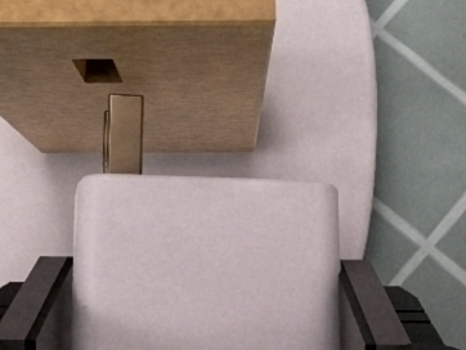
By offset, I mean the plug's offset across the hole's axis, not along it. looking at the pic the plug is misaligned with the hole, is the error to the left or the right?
to the right
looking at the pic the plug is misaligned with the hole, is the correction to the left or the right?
to the left
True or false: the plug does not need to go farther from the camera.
True
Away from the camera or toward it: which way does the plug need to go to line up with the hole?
toward
